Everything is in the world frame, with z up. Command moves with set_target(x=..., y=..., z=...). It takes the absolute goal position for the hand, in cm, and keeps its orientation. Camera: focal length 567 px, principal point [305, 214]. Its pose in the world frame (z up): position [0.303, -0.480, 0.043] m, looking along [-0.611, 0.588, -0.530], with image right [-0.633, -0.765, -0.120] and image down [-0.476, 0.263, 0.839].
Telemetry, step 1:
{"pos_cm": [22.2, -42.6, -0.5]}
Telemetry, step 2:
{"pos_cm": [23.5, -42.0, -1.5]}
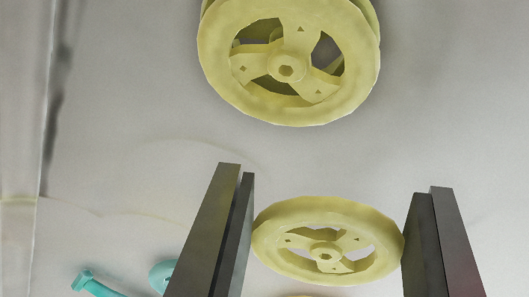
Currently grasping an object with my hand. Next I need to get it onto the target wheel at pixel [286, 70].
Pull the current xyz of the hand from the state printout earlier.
[23.5, -42.0, -1.5]
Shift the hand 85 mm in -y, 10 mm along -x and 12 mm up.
set_target(x=22.5, y=-50.5, z=-0.3)
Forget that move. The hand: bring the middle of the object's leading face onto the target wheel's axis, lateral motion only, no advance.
set_target(x=26.4, y=-43.3, z=-1.5)
